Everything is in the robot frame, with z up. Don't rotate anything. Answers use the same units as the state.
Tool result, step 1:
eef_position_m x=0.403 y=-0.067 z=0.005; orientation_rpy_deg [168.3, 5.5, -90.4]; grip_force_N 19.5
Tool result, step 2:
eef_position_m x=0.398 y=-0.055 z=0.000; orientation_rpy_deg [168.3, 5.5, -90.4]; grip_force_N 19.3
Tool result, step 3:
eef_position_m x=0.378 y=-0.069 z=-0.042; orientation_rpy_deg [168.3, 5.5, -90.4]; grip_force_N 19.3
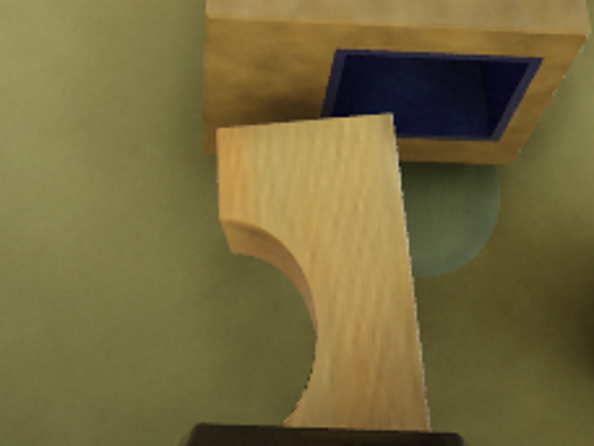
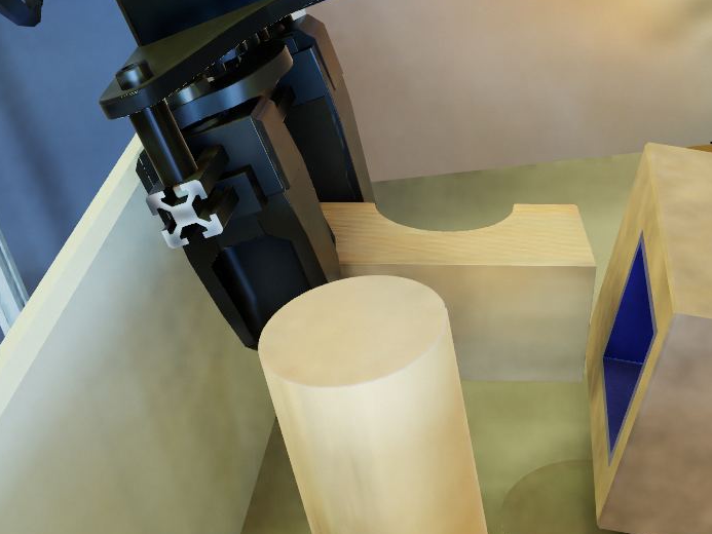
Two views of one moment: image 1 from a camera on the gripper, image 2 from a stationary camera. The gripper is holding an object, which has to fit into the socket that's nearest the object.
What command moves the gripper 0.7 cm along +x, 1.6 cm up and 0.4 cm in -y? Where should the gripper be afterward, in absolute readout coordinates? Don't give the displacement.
x=0.385 y=-0.073 z=-0.026
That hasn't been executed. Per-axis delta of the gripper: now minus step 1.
x=-0.025 y=-0.002 z=-0.047
